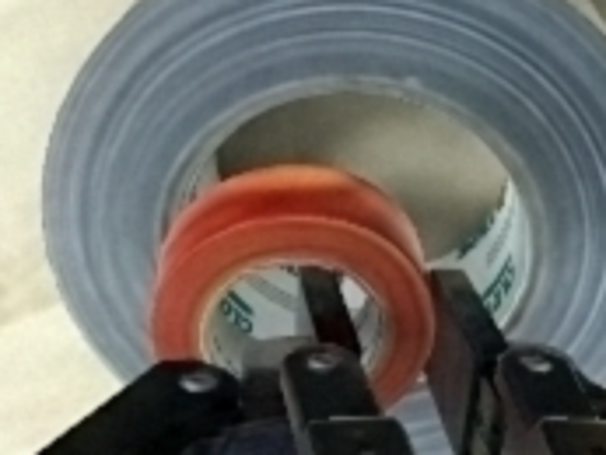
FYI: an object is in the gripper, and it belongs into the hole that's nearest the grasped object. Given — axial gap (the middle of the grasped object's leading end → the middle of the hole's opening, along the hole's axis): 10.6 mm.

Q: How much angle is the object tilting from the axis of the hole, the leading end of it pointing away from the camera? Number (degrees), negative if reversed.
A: 3

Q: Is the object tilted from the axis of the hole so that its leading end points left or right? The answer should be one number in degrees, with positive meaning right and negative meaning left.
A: -9

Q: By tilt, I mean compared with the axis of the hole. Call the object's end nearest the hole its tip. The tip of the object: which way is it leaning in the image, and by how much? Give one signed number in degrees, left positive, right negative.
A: 9°

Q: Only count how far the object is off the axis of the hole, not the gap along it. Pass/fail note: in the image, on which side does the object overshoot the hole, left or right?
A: Left

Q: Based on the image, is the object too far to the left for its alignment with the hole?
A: Yes
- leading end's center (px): [291, 281]
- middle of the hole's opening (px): [352, 257]
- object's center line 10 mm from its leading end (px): [294, 310]
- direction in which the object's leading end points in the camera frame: [-0.02, -0.63, 0.78]
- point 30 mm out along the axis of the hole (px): [343, 348]
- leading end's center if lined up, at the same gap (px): [349, 286]
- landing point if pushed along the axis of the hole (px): [296, 252]
